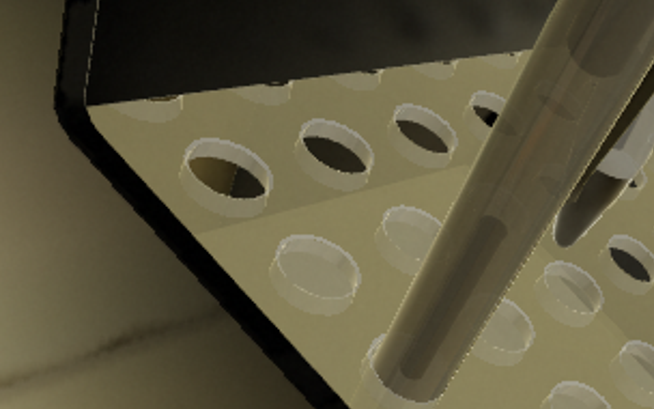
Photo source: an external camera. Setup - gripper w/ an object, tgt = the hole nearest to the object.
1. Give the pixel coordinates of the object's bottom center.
(561, 242)

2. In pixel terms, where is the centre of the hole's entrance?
(500, 322)

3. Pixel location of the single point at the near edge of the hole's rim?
(488, 341)

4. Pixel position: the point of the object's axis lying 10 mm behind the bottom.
(589, 186)

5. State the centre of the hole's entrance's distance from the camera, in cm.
14.7 cm

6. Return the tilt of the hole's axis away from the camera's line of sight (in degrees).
51 degrees

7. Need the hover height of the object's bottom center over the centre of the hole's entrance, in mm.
16 mm

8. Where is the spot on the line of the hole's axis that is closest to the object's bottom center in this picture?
(546, 250)

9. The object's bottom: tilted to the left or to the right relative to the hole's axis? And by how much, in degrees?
right, 5 degrees

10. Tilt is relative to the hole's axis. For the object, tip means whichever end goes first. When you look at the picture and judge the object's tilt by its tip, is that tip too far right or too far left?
The tip is too far right.

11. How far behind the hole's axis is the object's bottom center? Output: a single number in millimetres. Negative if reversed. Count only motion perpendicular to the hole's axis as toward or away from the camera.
4

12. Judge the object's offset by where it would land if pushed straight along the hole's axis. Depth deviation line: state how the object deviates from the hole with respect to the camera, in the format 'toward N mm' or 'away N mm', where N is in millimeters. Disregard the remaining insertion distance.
away 4 mm

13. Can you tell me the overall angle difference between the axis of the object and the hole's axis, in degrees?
6 degrees
